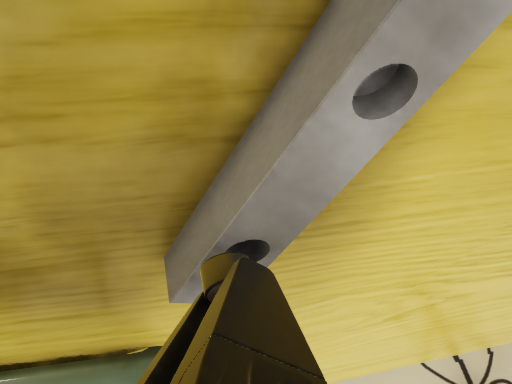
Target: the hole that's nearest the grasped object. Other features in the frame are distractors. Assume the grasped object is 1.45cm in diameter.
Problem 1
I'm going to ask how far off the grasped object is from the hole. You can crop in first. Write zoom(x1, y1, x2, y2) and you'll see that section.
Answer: zoom(130, 190, 310, 370)
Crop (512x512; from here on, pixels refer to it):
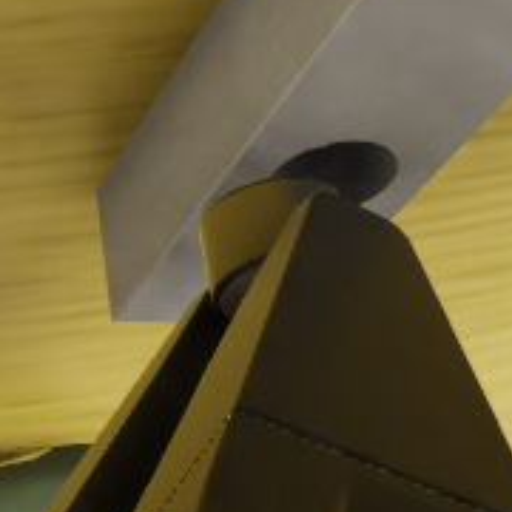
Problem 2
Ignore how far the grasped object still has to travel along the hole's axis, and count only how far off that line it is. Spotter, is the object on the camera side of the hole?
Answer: Yes
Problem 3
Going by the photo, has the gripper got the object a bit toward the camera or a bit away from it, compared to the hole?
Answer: A bit toward the camera, 10.6 mm.
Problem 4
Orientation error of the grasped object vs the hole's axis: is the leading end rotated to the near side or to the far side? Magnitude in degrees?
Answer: 0 deg
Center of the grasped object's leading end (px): (269, 213)
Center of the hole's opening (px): (332, 179)
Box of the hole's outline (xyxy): [264, 140, 397, 215]
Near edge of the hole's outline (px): (325, 144)
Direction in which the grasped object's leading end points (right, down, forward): [-0.24, -0.76, 0.61]
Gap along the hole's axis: 0.81 cm
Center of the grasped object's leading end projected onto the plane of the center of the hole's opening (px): (255, 146)
